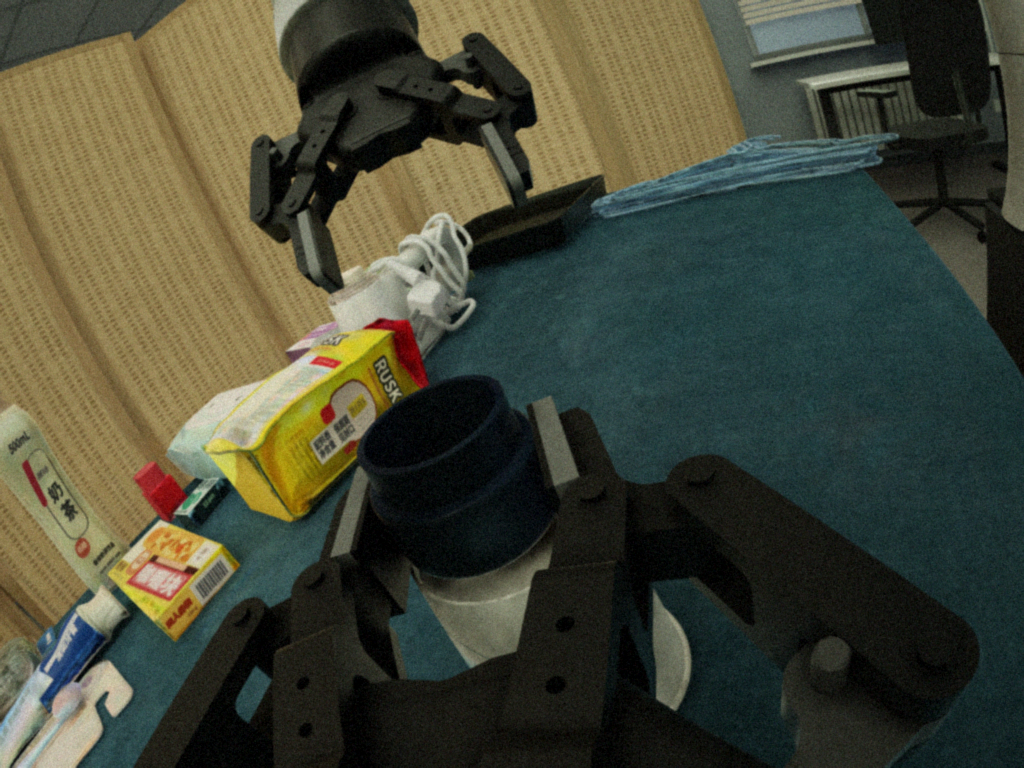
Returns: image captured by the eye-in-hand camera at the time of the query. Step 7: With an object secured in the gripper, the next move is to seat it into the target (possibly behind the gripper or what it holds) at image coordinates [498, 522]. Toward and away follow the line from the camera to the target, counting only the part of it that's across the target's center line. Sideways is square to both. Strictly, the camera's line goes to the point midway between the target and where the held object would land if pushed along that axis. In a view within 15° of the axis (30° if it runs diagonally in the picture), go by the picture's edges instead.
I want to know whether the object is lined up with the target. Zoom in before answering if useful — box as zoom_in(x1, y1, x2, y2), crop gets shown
zoom_in(330, 310, 690, 670)
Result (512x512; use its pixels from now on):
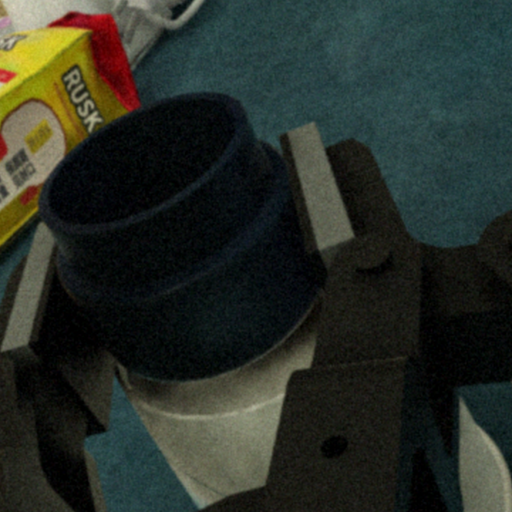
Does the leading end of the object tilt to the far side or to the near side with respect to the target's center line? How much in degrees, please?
1.1° to the far side
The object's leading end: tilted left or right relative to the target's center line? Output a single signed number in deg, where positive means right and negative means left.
-1.2
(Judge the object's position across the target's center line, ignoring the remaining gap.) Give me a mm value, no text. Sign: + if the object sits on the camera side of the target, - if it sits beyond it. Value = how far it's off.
3
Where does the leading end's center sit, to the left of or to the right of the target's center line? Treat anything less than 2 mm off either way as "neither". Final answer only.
left
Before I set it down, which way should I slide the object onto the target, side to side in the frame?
Right
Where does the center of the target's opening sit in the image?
(240, 302)
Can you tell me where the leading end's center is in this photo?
(215, 295)
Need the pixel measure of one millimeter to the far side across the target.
3.4
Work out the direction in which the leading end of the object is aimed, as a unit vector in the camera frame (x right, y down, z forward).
[0.36, 0.82, 0.44]
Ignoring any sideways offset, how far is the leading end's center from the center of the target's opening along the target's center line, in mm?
6 mm
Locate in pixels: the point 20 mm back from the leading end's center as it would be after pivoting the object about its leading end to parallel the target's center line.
(165, 210)
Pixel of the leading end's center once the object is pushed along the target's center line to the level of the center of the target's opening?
(229, 318)
